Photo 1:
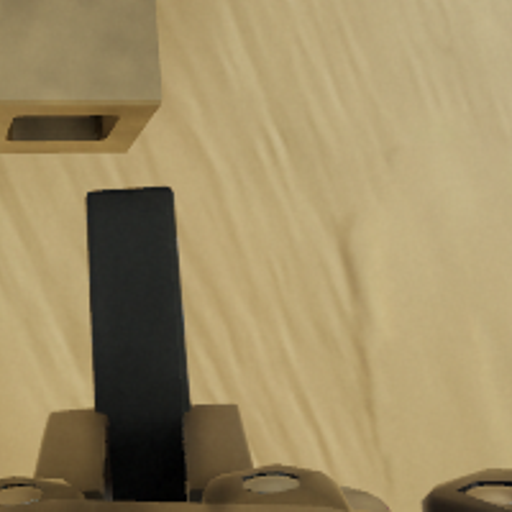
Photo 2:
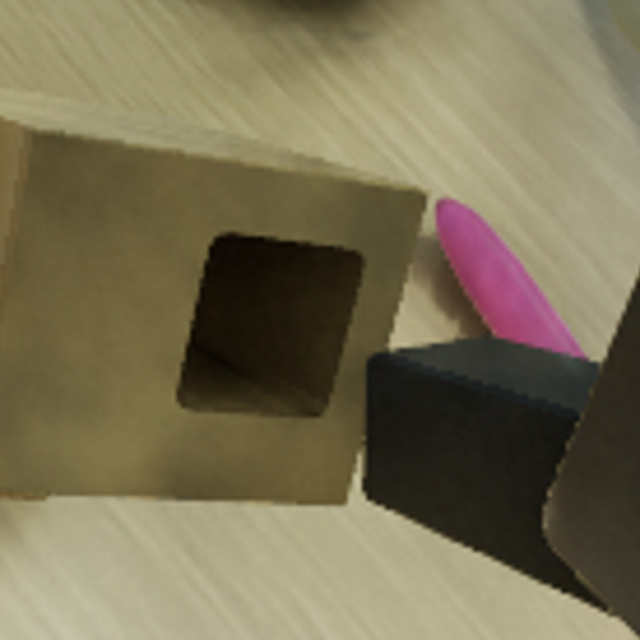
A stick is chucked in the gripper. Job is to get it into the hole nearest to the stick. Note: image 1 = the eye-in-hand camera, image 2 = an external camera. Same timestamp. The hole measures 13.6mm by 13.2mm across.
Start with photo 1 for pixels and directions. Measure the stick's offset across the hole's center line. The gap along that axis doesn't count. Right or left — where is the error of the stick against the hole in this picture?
Right

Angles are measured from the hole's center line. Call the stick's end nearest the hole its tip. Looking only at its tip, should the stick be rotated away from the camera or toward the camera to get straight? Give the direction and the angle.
Toward the camera, 6°

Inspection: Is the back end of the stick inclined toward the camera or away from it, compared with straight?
The back end is inclined 6° toward the camera.

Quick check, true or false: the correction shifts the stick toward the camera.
True
